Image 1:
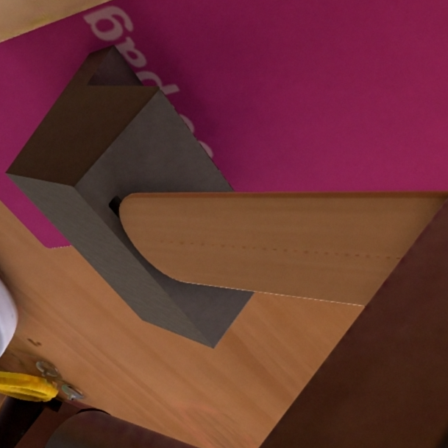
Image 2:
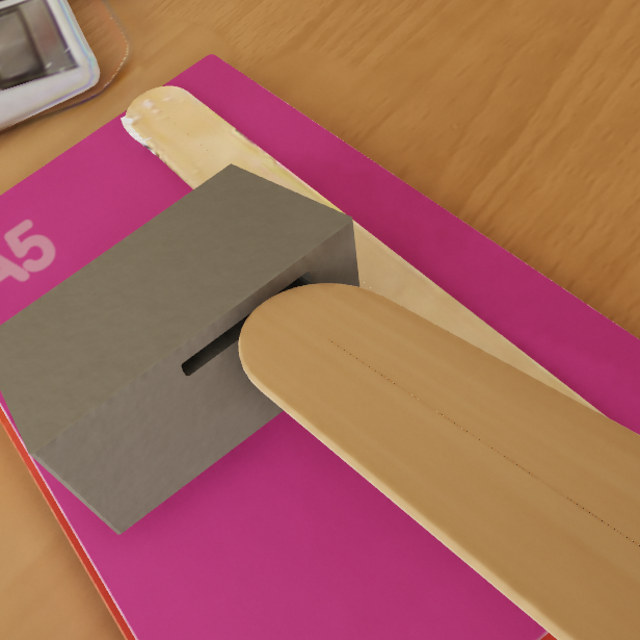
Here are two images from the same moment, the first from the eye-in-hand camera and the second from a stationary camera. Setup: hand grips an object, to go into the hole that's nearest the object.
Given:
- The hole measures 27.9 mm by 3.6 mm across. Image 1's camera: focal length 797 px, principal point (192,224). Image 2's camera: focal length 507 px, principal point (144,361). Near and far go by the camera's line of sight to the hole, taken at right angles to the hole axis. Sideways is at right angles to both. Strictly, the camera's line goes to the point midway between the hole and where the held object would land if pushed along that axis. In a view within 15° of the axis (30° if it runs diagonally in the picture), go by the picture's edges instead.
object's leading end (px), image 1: (131,236)
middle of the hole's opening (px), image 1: (143,237)
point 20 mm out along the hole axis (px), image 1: (192,249)
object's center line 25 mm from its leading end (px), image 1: (195,241)
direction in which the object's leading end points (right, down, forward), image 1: [-0.63, -0.03, 0.77]
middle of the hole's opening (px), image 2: (248,323)
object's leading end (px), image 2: (267,302)
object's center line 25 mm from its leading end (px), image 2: (396,390)
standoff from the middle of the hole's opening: 1.3 mm
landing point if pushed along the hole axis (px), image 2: (262,298)
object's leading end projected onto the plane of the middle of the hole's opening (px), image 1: (127,235)
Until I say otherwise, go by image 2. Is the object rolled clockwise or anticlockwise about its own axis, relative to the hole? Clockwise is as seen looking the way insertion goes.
clockwise
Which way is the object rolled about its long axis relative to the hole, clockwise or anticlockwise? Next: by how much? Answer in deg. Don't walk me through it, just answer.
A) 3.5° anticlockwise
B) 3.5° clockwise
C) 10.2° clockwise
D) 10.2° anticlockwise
C
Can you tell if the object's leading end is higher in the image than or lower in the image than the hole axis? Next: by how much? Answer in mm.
4.7 mm higher
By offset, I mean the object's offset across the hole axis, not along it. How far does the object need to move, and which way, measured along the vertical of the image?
4.7 mm toward the bottom
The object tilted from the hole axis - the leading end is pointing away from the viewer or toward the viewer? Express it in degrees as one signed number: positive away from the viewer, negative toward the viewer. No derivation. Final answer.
-5.7
